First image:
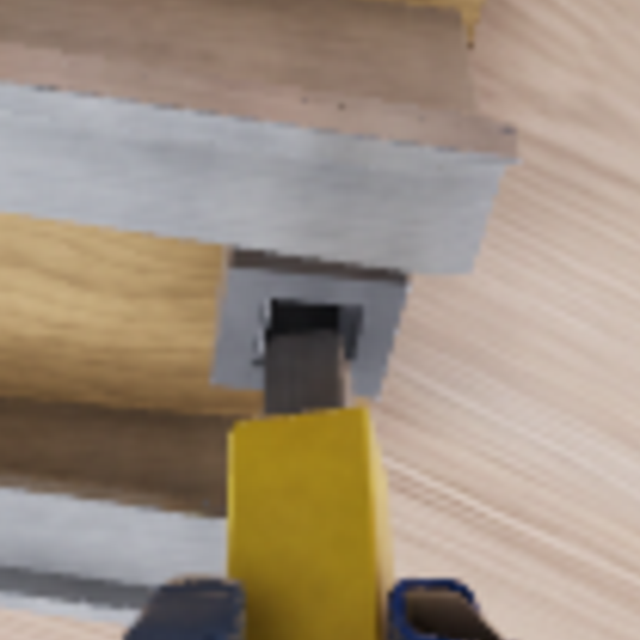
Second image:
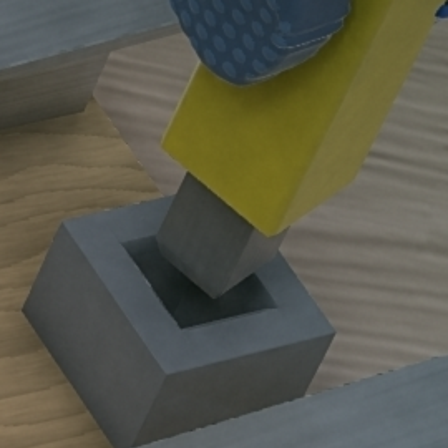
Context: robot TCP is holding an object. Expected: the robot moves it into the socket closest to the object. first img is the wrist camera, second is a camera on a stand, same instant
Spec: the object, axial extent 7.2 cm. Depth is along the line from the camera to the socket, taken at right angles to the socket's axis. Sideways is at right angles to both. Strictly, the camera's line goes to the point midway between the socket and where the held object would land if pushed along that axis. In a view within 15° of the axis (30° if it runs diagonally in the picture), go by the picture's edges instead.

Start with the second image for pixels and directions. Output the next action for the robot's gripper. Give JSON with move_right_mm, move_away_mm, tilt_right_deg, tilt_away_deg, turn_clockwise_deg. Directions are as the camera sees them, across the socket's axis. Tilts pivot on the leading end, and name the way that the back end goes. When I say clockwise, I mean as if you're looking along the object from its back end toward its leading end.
{"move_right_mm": -0.2, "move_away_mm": 0.0, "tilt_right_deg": 0, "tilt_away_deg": 0, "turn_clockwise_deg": 19}
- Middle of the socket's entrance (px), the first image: (307, 337)
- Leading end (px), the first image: (308, 352)
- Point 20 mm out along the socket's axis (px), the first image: (308, 442)
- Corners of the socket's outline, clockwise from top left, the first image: (266, 300), (362, 309), (346, 372), (254, 364)
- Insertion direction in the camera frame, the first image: [-0.01, -0.59, 0.81]
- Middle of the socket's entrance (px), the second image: (199, 275)
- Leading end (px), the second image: (207, 262)
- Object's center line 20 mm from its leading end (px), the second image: (258, 158)
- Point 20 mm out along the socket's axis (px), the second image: (248, 173)
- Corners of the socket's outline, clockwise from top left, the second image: (124, 245), (216, 223), (274, 305), (182, 328)
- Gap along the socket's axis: 2.8 mm
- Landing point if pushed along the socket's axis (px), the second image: (200, 276)
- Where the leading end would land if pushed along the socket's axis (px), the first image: (308, 338)
